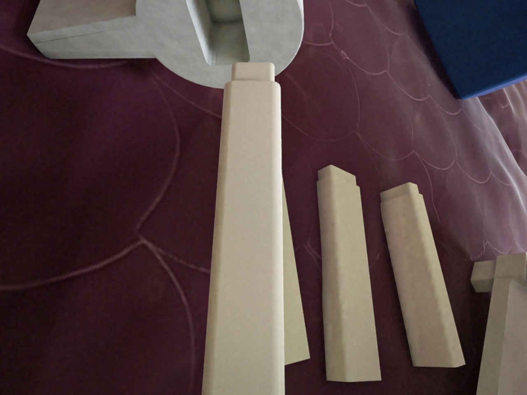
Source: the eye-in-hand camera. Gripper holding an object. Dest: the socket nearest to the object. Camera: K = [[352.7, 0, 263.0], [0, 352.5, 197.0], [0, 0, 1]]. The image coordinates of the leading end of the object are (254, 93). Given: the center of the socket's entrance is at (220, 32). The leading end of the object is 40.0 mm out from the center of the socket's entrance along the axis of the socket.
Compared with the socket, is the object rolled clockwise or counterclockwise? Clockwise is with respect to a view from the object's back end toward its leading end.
clockwise

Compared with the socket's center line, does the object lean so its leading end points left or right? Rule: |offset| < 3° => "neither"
neither

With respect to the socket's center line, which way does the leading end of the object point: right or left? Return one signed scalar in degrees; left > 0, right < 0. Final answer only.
0

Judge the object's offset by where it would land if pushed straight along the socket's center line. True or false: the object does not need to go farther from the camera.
False

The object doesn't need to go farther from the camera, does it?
Yes, it does.

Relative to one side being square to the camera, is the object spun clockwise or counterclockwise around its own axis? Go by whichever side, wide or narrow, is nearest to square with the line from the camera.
counterclockwise

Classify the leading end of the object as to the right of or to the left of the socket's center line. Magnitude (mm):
16.3 mm right

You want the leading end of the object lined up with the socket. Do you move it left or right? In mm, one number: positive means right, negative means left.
-16.3

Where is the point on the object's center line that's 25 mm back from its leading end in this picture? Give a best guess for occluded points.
(252, 143)

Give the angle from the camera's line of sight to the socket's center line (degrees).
41

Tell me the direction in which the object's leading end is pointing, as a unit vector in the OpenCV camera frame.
[0.01, -0.91, 0.42]

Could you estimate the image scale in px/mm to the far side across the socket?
1.7

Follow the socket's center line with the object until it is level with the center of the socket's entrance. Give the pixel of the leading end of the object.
(256, 25)
